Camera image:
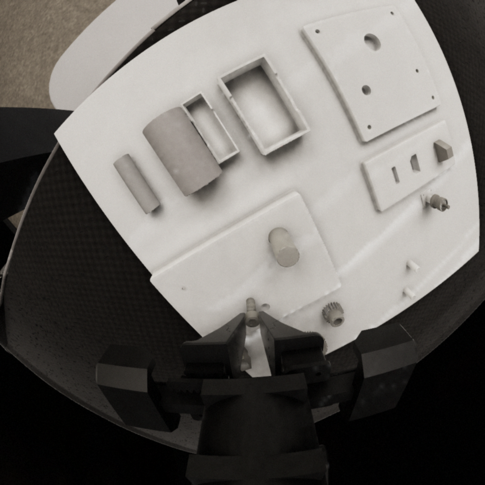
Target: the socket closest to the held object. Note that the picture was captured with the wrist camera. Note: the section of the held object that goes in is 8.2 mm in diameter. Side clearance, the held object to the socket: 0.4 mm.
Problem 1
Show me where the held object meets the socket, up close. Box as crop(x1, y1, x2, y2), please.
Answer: crop(210, 250, 310, 350)
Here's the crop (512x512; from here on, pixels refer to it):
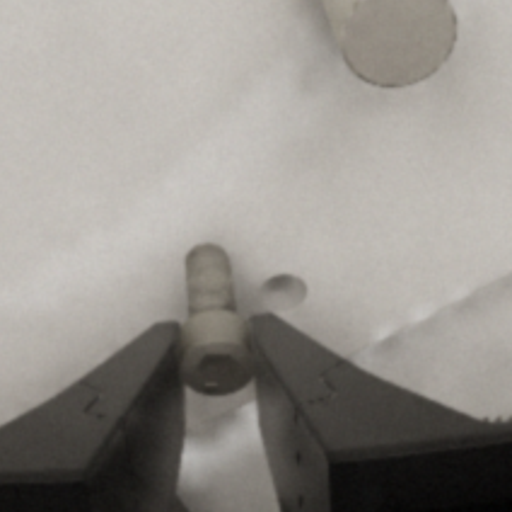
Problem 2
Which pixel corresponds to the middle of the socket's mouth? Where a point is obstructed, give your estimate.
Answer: [282, 294]
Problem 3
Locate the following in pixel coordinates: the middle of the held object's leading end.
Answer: [207, 260]
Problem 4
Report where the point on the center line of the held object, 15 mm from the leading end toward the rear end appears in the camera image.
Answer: [212, 315]
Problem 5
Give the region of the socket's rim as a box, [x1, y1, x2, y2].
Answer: [259, 275, 306, 312]
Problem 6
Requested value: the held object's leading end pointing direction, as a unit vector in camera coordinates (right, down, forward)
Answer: [-0.04, -0.42, 0.91]
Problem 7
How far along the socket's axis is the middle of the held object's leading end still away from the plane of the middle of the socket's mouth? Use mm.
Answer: 1.5 mm
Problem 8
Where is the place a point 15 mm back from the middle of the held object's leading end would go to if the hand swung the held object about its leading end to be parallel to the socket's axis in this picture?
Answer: [214, 314]
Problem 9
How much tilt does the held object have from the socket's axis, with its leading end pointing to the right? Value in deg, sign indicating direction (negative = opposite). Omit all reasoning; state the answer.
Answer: 1
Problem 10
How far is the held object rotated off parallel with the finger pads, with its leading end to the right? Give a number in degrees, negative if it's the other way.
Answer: -2
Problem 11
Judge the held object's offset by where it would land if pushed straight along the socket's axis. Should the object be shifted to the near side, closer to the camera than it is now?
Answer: No
